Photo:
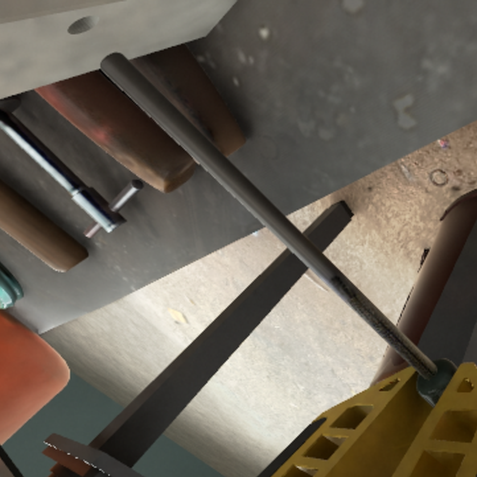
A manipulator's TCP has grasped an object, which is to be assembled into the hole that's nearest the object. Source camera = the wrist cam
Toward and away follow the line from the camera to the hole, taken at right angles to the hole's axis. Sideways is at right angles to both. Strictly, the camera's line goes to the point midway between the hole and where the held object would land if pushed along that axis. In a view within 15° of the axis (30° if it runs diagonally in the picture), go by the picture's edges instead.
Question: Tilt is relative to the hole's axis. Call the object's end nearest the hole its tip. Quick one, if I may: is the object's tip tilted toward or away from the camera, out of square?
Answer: Away

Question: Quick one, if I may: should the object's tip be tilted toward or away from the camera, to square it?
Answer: Toward

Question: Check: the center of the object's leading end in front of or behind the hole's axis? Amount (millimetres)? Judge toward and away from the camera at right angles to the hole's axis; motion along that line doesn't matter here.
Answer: 4.0 mm in front

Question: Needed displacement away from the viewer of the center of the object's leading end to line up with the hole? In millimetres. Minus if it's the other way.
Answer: 4.0

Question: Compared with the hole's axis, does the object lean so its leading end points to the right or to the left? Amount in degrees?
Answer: 6° left

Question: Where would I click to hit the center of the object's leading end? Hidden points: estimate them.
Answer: (109, 59)

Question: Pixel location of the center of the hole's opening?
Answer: (83, 25)

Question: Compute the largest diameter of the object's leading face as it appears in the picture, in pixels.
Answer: 27

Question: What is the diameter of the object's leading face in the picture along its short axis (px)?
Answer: 12

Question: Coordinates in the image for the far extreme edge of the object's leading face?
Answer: (113, 63)

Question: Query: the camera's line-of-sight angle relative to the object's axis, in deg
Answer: 70

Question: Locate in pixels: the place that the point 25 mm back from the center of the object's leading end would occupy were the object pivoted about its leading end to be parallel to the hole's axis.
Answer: (205, 174)

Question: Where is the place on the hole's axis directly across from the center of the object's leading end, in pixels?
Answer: (115, 63)

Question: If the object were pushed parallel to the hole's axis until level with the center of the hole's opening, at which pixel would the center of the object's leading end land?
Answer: (75, 18)

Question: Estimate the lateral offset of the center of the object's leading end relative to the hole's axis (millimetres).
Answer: 4.0
